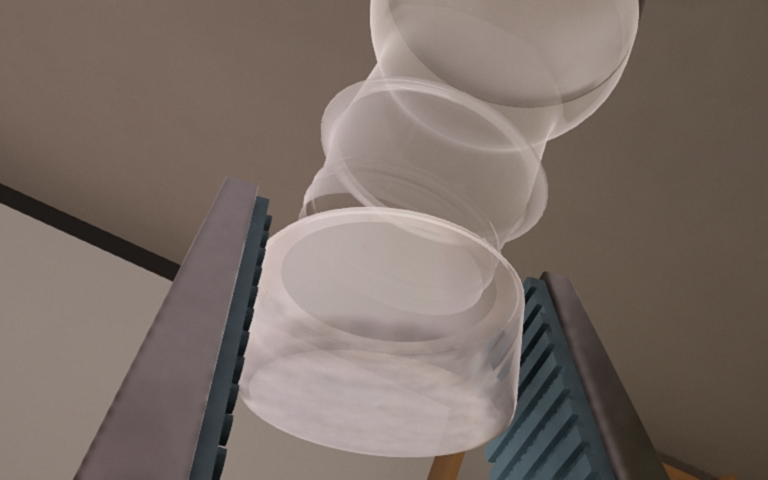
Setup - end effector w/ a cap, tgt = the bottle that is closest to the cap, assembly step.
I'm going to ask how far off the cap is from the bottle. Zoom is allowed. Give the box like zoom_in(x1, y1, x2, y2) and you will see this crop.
zoom_in(170, 30, 620, 480)
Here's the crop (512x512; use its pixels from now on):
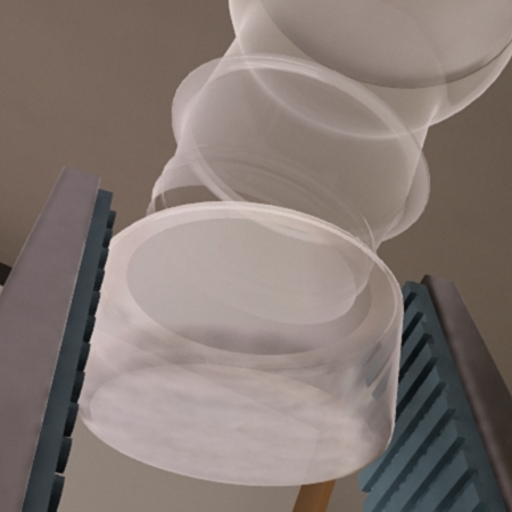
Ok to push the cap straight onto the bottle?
Not yet. Tilt the cap's back end 14 degrees left and 7 degrees away from the camera, pivoting on its leading end. Shift the cap 1.9 mm left. Then push it straight on.
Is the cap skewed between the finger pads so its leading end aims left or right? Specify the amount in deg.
1 degree right
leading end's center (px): [247, 294]
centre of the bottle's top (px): [255, 244]
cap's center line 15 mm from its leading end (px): [234, 393]
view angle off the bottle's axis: 60 degrees
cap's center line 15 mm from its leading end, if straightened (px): [205, 389]
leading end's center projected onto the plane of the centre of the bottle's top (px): [268, 248]
